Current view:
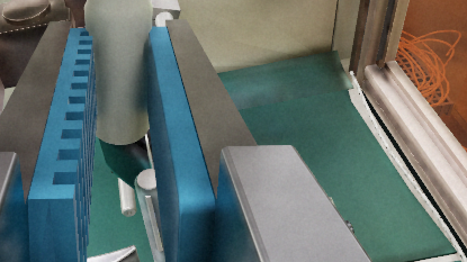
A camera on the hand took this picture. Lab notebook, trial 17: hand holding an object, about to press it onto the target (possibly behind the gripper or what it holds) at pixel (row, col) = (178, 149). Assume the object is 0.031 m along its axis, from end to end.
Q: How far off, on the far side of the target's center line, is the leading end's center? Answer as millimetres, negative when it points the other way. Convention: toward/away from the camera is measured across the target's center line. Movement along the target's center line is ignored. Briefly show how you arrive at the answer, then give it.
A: Leading end at (120, 126), target at (149, 178)
Gap along the axis ≈ 25.2 mm
Pushed straight on, it lands at (140, 203)
Its miss has a component of 22.2 px towards the camera
Scale that way ≈ 3.49 px/mm
Offset = 22.2 / 3.49 = 6.4 mm
Answer: -6.4
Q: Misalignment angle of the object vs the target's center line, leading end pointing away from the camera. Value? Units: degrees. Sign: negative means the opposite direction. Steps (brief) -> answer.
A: Leading end at (120, 126)
20 mm back along its center line: (118, 36)
If it were straight, that would be at (99, 43)
The difference has a component of 4.0 px away from the camera
At about 3.5 px/mm, that's 4.0 / 3.5 = 1.1 mm
Its top leans asin(1.1 / 20) = 3° that way, so its leading end points towards the camera
Answer: -3
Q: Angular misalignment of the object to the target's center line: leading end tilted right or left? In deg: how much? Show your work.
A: Leading end at (120, 126)
20 mm back along its center line: (118, 36)
If it were straight, that would be at (99, 43)
The difference has a component of 20.6 px right
At about 6.02 px/mm, that's 20.6 / 6.02 = 3.4 mm
Its top leans asin(3.4 / 20) = 10° that way, so its leading end points left
Answer: left, 10 degrees
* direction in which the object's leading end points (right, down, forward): [0.01, 0.78, 0.63]
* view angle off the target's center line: 39 degrees
